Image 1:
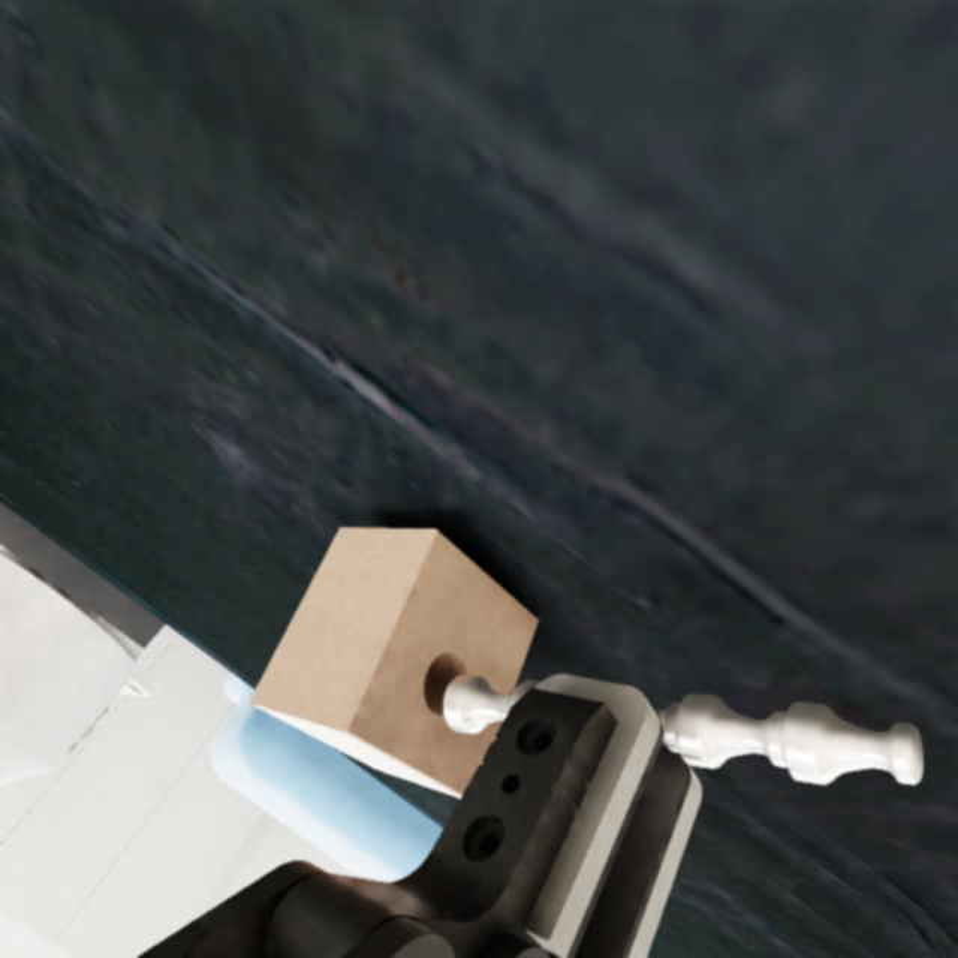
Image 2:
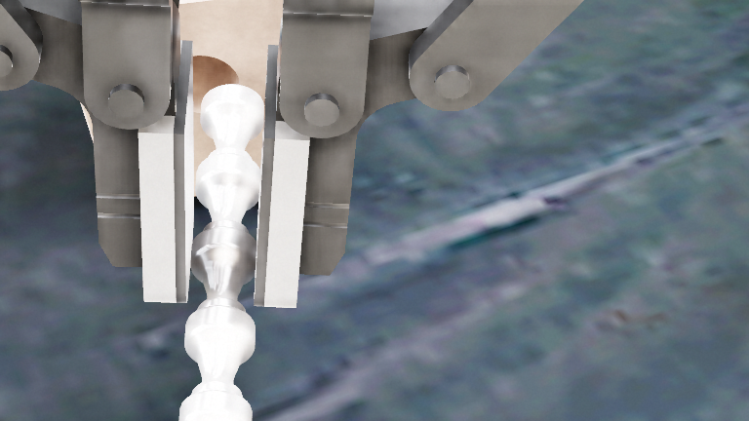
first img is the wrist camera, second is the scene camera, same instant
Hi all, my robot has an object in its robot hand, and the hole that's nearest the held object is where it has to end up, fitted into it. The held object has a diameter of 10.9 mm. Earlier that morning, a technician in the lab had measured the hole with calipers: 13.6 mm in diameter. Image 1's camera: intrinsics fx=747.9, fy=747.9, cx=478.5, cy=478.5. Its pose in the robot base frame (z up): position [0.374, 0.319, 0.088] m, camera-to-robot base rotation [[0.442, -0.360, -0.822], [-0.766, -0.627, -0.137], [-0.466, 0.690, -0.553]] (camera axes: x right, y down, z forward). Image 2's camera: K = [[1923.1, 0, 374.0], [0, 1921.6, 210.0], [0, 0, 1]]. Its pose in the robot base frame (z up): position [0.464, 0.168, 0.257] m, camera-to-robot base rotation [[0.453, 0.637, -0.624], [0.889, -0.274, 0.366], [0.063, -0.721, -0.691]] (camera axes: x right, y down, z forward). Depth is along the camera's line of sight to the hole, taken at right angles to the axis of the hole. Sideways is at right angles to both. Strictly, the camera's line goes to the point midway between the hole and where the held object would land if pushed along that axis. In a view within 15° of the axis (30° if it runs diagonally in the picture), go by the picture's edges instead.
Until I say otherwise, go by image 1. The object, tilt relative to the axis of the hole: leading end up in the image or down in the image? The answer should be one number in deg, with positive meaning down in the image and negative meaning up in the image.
5
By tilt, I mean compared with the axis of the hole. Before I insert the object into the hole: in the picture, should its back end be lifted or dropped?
Dropped
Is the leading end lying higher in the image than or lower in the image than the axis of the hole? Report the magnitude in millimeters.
lower, 3.2 mm
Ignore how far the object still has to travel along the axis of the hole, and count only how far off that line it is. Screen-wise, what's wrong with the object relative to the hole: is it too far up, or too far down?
It's too far down on the screen.
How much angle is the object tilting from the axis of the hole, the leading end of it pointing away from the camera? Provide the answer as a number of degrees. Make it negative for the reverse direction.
-1
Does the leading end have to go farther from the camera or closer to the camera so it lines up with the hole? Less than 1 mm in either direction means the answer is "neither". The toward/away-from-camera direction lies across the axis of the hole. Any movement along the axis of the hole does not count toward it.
farther
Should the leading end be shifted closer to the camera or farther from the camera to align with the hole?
farther
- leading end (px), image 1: [460, 703]
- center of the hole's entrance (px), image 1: [446, 683]
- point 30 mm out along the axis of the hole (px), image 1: [556, 706]
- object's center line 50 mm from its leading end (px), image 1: [698, 729]
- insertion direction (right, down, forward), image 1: [-0.74, 0.03, 0.67]
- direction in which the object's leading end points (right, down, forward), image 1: [-0.77, 0.10, 0.63]
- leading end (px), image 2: [232, 105]
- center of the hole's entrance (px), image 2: [202, 84]
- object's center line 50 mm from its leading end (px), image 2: [220, 332]
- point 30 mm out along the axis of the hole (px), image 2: [190, 198]
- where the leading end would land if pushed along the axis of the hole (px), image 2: [236, 58]
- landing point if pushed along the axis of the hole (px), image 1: [416, 692]
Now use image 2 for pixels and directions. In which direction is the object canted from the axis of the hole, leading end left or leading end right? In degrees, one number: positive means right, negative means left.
-1
